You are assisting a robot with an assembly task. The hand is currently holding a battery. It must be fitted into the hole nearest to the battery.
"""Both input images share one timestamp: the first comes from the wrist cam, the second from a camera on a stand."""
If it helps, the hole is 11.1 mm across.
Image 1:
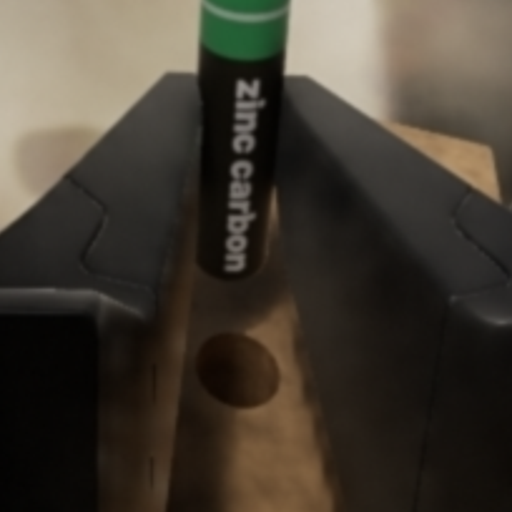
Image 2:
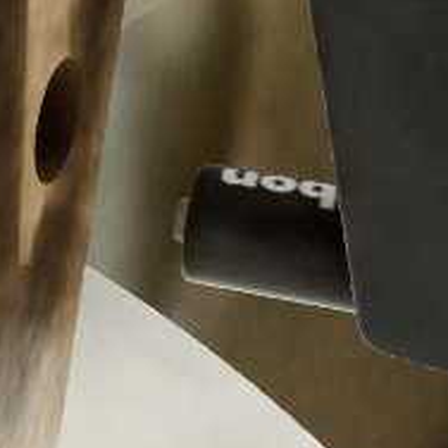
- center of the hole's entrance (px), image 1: (237, 368)
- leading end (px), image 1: (227, 259)
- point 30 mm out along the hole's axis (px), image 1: (281, 190)
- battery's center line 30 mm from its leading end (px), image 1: (240, 69)
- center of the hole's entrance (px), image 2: (58, 121)
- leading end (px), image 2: (178, 218)
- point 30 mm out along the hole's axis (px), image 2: (428, 194)
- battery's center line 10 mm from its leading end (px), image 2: (297, 239)
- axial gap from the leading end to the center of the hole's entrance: 10.6 mm
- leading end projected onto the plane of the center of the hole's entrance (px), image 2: (62, 192)
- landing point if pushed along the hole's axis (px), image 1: (215, 316)
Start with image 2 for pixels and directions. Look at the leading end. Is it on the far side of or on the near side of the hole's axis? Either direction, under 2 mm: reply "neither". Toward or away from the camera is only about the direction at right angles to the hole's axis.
far side
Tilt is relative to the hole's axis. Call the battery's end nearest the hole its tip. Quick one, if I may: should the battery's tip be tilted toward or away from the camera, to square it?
Away
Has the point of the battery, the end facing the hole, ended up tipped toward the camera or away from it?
Toward the camera
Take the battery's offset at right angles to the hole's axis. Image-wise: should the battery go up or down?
Up
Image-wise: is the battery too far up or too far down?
Too far down
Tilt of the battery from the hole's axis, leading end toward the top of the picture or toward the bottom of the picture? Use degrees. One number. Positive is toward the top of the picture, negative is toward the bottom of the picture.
-2.6
